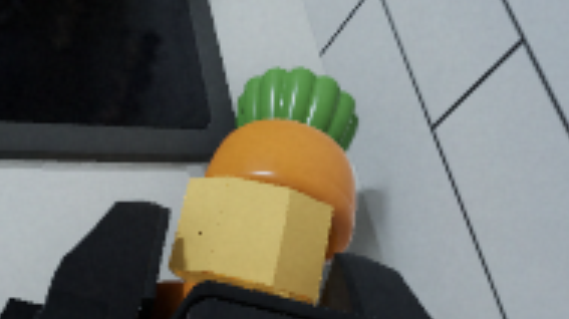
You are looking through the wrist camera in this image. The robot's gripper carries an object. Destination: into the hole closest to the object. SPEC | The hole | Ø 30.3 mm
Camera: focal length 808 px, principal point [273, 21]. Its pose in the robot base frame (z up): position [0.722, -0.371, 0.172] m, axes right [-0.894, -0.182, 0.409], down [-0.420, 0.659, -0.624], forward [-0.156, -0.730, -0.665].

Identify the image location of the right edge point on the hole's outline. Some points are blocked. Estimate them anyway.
[337, 246]
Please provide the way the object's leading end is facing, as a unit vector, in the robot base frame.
[0.13, -0.92, 0.37]
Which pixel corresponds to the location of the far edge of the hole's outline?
[262, 264]
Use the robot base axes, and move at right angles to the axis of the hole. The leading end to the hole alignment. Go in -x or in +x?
-x
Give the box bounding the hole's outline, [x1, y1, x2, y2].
[206, 190, 337, 267]
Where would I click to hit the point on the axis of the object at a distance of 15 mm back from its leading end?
[245, 273]
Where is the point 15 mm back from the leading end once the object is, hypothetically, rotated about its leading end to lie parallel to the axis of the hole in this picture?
[245, 263]
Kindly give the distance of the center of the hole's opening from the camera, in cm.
19.1 cm
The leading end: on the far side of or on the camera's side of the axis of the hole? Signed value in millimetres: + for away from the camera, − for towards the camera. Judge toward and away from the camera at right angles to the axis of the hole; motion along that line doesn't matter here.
-20.9
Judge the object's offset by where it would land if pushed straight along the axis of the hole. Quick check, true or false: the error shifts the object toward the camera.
True
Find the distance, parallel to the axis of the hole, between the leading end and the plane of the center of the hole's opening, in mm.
6.2 mm
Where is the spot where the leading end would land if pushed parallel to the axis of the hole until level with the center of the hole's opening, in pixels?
[267, 174]
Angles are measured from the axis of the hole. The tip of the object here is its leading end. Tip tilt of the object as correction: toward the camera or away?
As correction, the tip should be tilted 21.6° away from the camera.
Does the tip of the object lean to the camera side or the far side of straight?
It leans to the camera side, by 21.6°.
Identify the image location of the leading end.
[261, 199]
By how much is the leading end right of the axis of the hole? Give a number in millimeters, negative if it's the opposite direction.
-3.6
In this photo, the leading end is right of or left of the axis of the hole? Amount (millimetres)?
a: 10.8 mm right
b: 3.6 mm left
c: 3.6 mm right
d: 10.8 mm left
b
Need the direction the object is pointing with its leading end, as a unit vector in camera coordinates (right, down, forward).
[0.20, -0.89, 0.41]
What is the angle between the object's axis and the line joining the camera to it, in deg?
78.2°
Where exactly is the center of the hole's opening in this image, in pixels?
[271, 230]
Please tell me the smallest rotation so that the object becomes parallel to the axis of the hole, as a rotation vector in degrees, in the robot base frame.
[20, 0, -8]
